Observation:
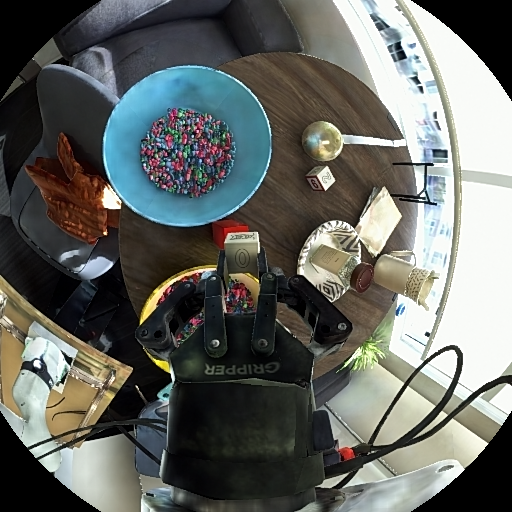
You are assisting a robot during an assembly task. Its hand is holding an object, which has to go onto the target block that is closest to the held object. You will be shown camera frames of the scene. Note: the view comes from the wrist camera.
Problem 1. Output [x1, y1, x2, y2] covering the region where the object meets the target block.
[190, 180, 290, 280]
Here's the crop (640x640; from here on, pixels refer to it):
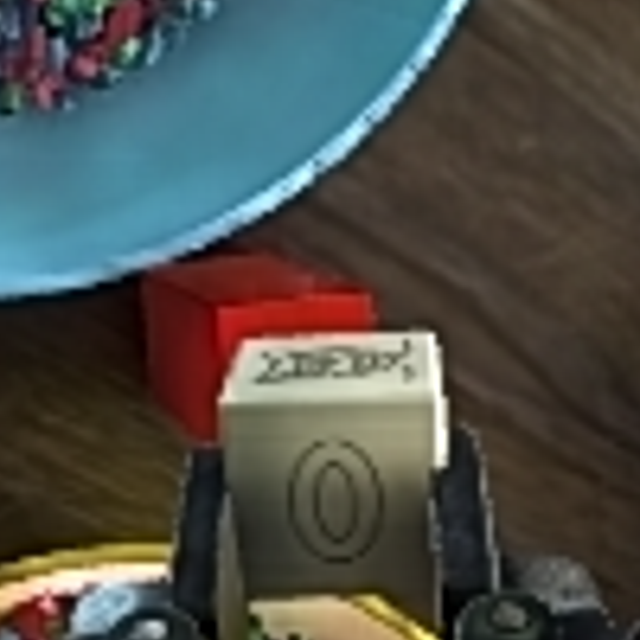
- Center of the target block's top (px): (298, 380)
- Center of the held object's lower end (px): (341, 425)
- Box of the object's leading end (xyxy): [238, 328, 440, 516]
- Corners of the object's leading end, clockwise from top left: (238, 337), (434, 328), (440, 508), (254, 516)
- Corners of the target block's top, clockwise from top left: (212, 306), (373, 289), (379, 448), (224, 472)
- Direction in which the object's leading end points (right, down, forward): [-0.03, -0.39, 0.92]
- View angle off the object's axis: 21 degrees
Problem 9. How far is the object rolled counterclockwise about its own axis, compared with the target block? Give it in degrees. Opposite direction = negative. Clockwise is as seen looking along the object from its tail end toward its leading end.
2
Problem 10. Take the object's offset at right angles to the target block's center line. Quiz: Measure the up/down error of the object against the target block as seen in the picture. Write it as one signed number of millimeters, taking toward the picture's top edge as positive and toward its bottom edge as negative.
-1.8 mm
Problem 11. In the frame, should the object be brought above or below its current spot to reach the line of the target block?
Above
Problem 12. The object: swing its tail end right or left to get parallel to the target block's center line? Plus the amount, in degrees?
Right, 22 degrees
